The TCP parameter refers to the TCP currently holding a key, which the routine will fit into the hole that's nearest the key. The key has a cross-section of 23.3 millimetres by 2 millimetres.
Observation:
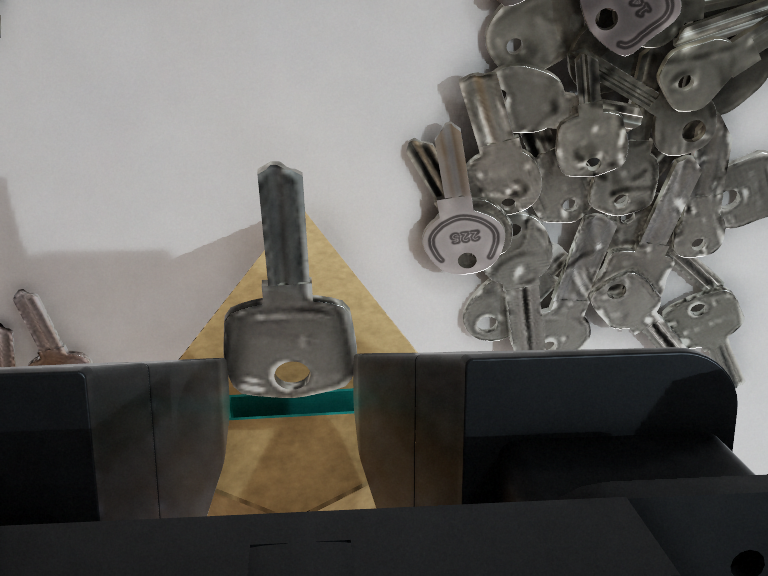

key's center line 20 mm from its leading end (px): (286, 306)
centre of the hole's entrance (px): (295, 403)

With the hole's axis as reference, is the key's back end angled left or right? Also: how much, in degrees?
1 deg right
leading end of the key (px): (293, 395)

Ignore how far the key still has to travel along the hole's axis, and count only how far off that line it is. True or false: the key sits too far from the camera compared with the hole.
False

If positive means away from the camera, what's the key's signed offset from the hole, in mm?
-14.2 mm

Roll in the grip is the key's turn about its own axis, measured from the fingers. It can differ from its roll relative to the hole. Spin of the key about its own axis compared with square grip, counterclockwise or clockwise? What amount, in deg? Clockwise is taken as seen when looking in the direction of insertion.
1 deg counterclockwise
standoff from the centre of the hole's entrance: 14.9 mm

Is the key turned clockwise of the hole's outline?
No.

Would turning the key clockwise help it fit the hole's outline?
Yes.
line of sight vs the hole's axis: 48 deg
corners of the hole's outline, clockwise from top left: (228, 397), (361, 390), (363, 410), (226, 418)

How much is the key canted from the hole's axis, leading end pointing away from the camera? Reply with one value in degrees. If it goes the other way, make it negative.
-1

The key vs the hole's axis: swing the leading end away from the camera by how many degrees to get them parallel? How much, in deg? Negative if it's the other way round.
1
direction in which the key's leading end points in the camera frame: [0.01, 0.83, 0.56]
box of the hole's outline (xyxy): [226, 390, 363, 418]
